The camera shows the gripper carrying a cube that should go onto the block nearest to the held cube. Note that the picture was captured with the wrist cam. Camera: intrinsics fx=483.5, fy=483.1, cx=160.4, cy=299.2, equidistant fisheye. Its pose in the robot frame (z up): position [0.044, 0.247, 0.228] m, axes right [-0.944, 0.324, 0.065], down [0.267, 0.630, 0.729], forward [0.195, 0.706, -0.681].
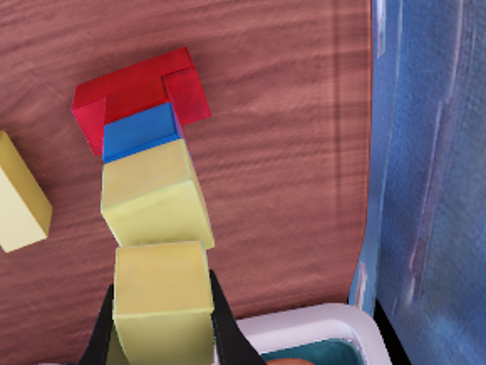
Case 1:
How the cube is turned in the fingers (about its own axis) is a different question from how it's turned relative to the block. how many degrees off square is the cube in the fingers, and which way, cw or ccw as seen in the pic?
6.0° cw
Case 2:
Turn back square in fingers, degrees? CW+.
-6.0°
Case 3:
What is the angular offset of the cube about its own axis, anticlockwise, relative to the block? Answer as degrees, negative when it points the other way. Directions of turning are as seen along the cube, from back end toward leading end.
-13.9
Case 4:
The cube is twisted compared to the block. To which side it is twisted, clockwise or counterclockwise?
Clockwise
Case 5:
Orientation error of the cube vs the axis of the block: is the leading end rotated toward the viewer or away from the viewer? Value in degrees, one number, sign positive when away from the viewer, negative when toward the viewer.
-2.3
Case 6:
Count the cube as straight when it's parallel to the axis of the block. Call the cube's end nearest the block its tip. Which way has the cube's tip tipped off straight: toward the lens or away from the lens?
Toward the lens, by 2.3°.
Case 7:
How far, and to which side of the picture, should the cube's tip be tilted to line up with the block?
2.1° to the left
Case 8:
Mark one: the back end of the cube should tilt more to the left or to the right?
right
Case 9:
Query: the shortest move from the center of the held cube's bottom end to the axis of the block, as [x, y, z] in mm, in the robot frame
[-4.6, -16.1, 0.0]
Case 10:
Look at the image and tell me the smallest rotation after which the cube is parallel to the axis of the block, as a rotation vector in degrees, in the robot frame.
[2, -3, 0]
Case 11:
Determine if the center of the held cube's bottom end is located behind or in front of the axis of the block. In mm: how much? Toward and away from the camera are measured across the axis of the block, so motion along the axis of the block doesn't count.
Behind, 16.7 mm
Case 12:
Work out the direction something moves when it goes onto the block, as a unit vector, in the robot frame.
[0.00, 0.00, -1.00]
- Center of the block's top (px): (160, 229)
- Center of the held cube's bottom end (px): (163, 273)
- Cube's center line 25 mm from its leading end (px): (166, 332)
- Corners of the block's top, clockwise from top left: (98, 210), (193, 179), (217, 247), (132, 272)
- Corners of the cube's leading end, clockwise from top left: (115, 246), (205, 238), (206, 298), (127, 304)
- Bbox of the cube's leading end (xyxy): [115, 238, 206, 304]
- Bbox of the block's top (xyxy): [98, 179, 217, 272]
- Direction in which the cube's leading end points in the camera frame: [-0.03, -0.76, 0.65]
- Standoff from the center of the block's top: 3.5 mm
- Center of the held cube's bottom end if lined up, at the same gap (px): (161, 236)
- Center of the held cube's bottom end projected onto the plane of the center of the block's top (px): (163, 266)
